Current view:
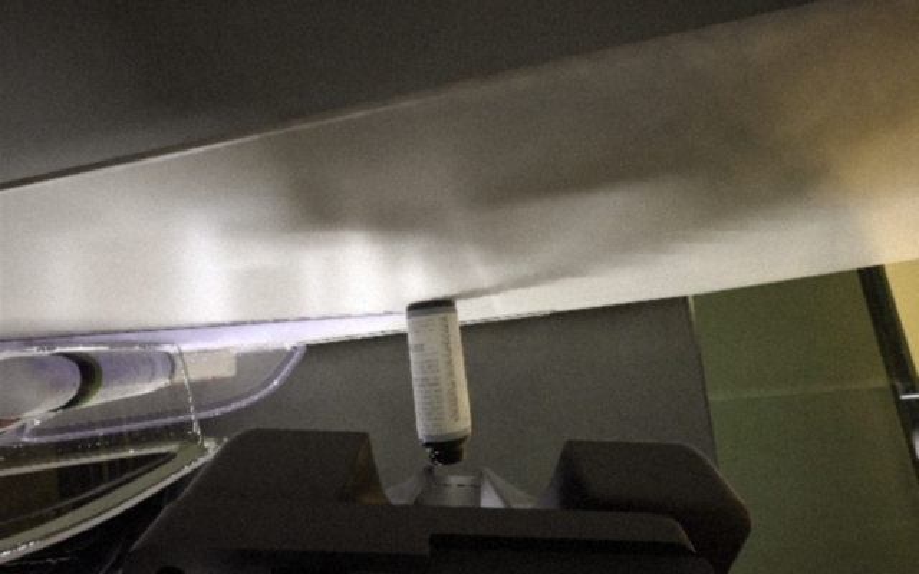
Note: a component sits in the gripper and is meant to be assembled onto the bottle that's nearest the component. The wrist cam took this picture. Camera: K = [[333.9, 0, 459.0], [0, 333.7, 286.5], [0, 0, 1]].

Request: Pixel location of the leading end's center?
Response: (457, 476)

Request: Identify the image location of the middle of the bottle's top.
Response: (447, 457)

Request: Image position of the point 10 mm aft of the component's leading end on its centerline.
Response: (456, 504)

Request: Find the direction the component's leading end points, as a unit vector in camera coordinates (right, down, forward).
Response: [0.04, -0.86, 0.51]

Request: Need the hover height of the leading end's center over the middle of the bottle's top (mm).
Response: 7.6 mm

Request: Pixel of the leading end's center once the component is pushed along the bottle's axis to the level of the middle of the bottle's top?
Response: (455, 458)

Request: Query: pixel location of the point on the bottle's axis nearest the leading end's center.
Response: (449, 475)

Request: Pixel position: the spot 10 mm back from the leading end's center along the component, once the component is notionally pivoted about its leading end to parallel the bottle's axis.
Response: (459, 501)

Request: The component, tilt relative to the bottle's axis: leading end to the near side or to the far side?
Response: Far side

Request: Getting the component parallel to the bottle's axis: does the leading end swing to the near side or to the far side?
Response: Near side

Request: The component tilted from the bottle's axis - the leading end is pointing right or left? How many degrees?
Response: Right, 10°

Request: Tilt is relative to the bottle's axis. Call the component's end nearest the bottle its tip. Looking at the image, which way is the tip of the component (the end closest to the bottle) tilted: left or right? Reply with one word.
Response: right
